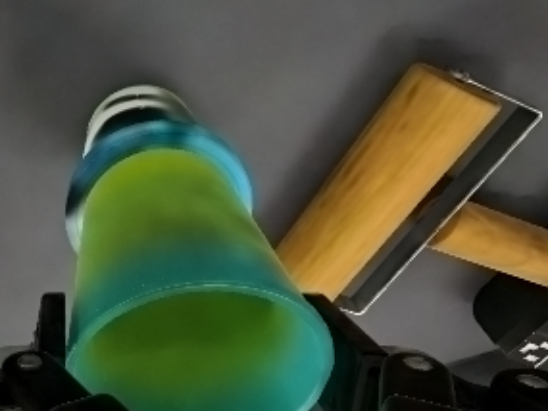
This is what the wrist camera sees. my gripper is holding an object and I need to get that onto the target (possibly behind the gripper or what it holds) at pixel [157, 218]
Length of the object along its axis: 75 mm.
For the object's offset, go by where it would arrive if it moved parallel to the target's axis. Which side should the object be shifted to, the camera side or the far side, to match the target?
The far side, 14.4 mm.

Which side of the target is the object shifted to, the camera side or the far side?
The camera side, 14.4 mm.
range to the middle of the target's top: 22.7 cm
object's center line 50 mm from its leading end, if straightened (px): (179, 307)

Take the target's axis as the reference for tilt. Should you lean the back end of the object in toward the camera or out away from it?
toward

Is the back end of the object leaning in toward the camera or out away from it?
away
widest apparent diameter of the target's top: 188 px
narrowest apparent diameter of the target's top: 156 px
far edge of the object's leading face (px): (169, 267)
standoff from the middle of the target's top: 18.1 mm
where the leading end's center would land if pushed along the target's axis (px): (151, 187)
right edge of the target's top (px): (253, 196)
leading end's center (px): (157, 212)
